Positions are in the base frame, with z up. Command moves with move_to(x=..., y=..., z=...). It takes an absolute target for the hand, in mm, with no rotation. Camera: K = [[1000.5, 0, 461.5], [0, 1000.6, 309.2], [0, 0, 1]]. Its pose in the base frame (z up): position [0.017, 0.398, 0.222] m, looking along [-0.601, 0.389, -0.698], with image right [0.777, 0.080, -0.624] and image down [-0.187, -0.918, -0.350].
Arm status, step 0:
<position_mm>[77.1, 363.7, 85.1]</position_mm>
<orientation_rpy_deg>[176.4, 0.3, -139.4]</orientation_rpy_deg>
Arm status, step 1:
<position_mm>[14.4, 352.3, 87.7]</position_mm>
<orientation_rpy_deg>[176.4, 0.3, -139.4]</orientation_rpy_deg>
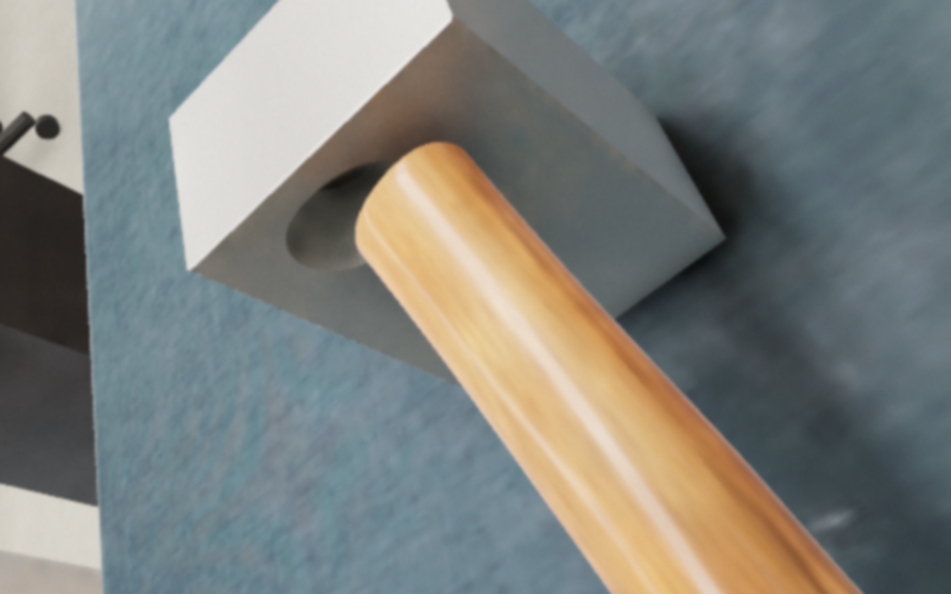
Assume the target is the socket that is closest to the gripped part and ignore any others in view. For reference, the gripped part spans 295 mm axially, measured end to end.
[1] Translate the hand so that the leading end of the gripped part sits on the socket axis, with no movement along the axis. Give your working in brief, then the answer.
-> Now at [14.4, 352.3, 87.7]
Move by [-14.2, -6.6, -4.0]
x: 14.4 - 14.2 = 0.2
y: 352.3 - 6.6 = 345.7
z: 87.7 - 4.0 = 83.7
=> move_to(x=0.2, y=345.7, z=83.7)
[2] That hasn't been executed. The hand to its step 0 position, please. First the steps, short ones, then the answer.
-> Now at [14.4, 352.3, 87.7]
Move by [62.7, 11.4, -2.6]
x: 14.4 + 62.7 = 77.1
y: 352.3 + 11.4 = 363.7
z: 87.7 - 2.6 = 85.1
=> move_to(x=77.1, y=363.7, z=85.1)
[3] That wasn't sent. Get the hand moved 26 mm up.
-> move_to(x=14.4, y=352.3, z=113.7)
